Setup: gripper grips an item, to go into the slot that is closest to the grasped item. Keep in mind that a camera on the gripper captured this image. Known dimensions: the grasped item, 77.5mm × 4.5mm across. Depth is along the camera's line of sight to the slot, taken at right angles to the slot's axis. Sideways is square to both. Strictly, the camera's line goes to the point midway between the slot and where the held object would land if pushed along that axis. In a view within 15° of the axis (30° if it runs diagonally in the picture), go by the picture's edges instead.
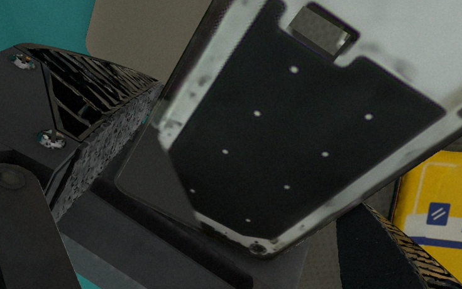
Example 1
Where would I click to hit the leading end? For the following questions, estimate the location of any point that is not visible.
[192, 224]
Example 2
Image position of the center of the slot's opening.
[174, 235]
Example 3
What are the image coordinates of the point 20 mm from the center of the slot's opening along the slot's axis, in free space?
[193, 216]
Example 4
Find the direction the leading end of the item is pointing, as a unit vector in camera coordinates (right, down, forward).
[-0.48, 0.56, 0.68]
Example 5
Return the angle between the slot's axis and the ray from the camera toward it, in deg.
30
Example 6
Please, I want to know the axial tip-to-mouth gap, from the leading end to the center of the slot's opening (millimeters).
2.0
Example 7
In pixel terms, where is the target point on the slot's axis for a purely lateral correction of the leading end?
[176, 233]
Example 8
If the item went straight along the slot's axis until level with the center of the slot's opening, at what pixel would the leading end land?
[190, 225]
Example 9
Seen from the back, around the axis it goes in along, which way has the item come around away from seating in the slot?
Counterclockwise
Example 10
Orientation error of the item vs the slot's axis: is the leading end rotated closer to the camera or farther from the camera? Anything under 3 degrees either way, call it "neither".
neither
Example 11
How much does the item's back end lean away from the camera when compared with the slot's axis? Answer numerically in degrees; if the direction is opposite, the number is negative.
1
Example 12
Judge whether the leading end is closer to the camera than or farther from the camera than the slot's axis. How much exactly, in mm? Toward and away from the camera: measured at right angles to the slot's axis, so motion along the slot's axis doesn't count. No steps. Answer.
9.0 mm farther
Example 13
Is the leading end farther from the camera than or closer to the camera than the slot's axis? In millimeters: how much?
9.0 mm farther
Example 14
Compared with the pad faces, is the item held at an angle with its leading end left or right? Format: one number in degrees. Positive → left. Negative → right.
1
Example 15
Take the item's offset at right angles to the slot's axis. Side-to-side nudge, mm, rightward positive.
-1.9 mm
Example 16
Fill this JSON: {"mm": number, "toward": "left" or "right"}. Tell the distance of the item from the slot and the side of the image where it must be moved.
{"mm": 1.9, "toward": "left"}
